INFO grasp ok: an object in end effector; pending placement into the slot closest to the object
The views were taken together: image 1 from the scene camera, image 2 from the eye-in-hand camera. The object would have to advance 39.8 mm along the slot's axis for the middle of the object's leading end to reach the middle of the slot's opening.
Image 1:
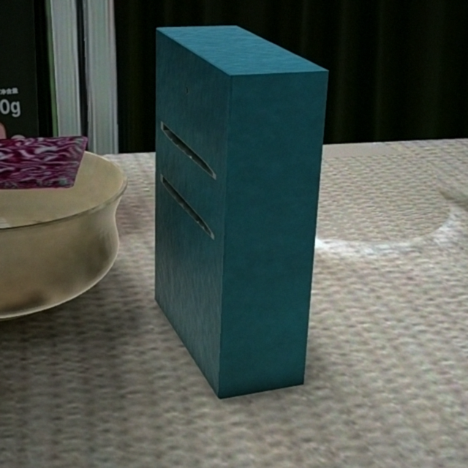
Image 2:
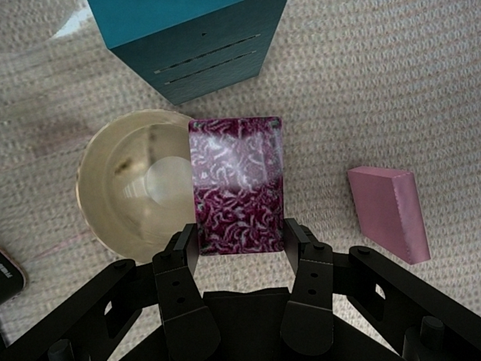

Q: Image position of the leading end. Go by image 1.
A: (81, 160)
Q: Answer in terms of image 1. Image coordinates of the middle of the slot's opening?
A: (186, 149)
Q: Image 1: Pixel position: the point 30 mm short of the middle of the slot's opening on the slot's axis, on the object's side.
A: (107, 155)
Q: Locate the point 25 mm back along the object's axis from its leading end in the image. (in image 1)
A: (10, 160)
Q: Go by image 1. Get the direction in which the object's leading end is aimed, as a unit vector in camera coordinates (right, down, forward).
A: [1.00, -0.01, 0.06]
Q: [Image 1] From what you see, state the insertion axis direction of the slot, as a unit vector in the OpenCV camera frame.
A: [0.93, -0.10, 0.34]
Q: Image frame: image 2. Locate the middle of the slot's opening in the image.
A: (207, 53)
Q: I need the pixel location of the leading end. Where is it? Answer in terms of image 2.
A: (235, 118)
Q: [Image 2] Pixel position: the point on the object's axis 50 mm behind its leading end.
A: (239, 198)
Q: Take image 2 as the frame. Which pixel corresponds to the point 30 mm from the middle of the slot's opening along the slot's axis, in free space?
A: (225, 103)
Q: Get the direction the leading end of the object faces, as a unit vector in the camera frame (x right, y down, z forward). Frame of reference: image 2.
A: [-0.05, -0.99, -0.14]
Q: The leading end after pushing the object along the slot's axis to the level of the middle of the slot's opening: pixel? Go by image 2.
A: (211, 52)
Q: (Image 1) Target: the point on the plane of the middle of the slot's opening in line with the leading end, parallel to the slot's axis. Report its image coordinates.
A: (188, 152)
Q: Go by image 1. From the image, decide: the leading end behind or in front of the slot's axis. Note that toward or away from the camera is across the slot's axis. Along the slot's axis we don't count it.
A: In front
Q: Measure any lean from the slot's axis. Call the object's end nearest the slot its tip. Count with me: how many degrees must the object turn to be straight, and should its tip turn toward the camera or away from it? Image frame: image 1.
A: 17 degrees, away from the camera.
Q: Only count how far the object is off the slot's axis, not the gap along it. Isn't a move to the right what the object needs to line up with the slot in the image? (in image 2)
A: No
